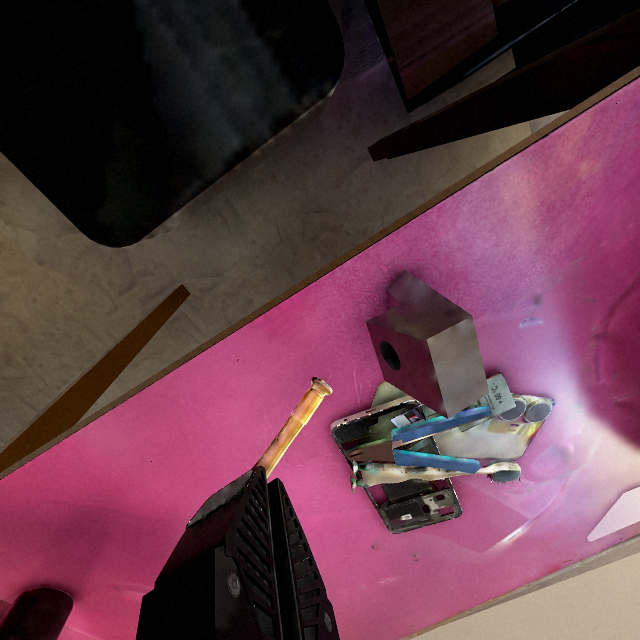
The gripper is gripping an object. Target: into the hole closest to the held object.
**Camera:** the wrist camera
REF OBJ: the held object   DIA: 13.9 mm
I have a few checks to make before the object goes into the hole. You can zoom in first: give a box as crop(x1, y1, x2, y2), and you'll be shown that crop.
crop(170, 270, 420, 520)
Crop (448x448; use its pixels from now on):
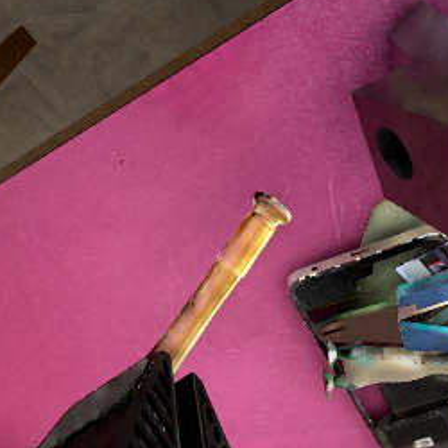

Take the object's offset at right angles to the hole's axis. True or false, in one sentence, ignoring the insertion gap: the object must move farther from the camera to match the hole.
False, it must not move farther from the camera.

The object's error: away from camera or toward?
Away from the camera.

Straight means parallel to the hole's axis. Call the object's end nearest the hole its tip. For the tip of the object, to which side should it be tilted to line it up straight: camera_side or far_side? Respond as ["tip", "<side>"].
["tip", "camera_side"]

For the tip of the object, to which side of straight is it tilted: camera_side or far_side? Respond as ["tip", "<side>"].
["tip", "far_side"]

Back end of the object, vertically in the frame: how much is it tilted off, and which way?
26°, down

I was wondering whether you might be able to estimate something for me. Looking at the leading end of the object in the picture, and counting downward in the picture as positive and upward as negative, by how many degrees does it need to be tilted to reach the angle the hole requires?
+26°

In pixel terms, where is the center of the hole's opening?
[393, 153]

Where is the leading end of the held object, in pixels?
[274, 203]

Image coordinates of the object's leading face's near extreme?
[279, 198]

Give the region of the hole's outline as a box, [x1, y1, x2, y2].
[376, 126, 413, 180]

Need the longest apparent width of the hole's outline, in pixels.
61 px

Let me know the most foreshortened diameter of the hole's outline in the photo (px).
24 px

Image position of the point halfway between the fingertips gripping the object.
[138, 397]

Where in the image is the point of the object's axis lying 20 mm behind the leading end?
[235, 259]

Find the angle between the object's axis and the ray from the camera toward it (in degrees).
74°

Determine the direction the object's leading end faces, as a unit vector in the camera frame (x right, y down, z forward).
[0.56, -0.70, 0.43]

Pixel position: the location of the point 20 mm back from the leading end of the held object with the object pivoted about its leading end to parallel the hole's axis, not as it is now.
[214, 234]

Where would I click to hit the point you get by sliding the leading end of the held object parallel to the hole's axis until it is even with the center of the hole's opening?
[375, 151]

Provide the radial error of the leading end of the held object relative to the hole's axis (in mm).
12.2 mm
